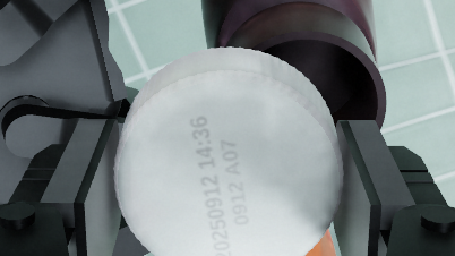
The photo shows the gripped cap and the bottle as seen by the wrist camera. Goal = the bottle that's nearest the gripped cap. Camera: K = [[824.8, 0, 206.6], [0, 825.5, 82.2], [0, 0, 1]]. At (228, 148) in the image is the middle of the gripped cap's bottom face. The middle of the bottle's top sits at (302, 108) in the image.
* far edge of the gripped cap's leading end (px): (239, 242)
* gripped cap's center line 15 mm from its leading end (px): (228, 183)
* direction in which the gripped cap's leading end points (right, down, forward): [0.03, -0.33, 0.94]
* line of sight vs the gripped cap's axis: 24°
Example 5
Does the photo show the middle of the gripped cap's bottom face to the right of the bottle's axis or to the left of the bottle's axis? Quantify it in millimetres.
left, 15.5 mm
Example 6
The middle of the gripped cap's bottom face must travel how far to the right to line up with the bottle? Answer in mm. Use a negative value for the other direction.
15.5
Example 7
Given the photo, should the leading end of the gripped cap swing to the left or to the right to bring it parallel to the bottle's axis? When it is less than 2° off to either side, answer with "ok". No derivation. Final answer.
ok
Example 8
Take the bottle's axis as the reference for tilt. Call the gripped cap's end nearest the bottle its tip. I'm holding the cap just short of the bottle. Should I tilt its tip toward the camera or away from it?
Toward the camera.
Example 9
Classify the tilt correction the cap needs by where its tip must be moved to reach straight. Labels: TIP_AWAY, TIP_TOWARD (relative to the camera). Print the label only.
TIP_TOWARD
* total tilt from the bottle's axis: 6°
